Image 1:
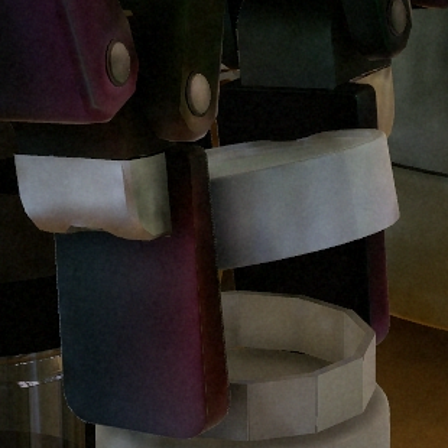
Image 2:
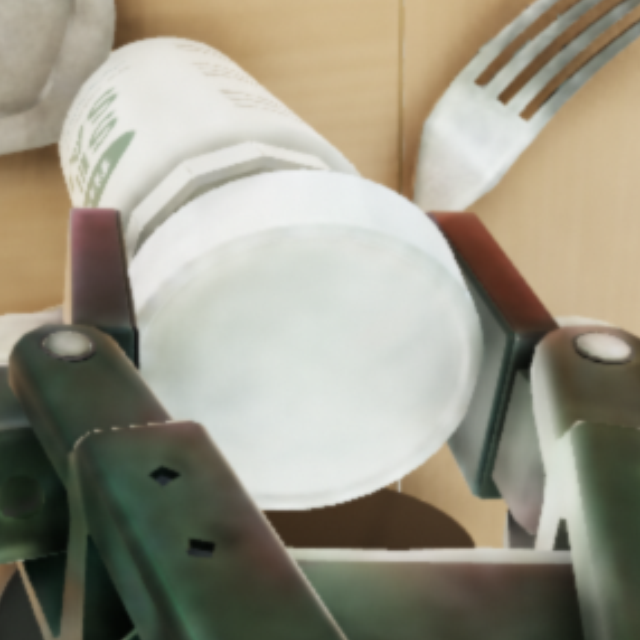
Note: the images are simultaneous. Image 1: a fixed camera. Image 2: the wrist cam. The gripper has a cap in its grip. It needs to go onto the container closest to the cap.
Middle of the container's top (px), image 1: (242, 335)
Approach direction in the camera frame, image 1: [0.00, 0.95, 0.32]
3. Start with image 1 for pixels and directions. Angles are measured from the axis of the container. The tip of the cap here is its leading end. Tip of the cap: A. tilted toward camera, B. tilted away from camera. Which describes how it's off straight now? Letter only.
A
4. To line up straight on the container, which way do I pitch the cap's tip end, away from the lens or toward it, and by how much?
Away from the lens, 11°
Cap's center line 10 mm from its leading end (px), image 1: (233, 172)
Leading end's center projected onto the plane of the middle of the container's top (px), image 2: (261, 284)
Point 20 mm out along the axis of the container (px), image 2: (298, 346)
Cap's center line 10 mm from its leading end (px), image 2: (298, 369)
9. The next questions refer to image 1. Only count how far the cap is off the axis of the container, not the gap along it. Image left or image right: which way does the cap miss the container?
Image right
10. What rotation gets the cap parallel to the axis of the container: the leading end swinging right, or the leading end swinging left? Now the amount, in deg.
Left, 10°
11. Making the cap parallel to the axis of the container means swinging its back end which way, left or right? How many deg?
Right, 10°
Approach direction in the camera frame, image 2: [-0.08, -0.36, 0.93]
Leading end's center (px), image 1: (247, 245)
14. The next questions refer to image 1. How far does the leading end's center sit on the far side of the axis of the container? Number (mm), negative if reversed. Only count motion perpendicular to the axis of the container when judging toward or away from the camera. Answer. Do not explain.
-1
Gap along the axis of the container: 13 mm
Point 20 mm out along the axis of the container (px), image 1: (242, 195)
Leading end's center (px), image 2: (286, 319)
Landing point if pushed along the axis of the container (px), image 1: (247, 336)
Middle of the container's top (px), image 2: (259, 290)
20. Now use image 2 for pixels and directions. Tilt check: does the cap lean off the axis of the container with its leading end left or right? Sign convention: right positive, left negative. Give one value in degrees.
+5
